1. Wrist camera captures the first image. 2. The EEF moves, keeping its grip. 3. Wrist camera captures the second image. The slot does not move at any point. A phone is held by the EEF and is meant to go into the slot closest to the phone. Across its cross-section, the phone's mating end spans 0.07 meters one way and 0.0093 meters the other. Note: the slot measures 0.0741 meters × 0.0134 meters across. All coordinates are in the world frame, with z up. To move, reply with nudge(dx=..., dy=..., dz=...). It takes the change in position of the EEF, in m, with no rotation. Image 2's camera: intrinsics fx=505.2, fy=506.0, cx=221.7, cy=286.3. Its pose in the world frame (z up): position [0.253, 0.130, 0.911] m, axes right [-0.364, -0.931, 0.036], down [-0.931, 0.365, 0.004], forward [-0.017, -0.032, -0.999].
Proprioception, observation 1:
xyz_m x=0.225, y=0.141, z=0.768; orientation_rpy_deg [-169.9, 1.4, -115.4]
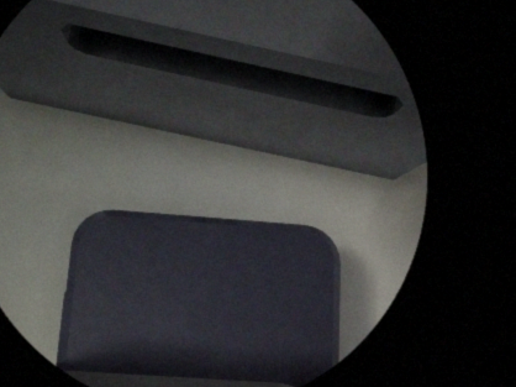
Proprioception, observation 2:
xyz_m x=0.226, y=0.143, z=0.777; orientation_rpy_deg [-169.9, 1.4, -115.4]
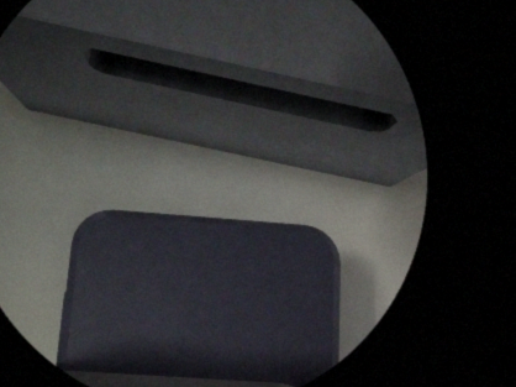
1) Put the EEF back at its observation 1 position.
nudge(dx=-0.001, dy=-0.002, dz=-0.009)

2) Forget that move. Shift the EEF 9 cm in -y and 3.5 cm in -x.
nudge(dx=-0.035, dy=-0.090, dz=0.000)

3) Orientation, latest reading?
[-169.9, 1.4, -115.4]
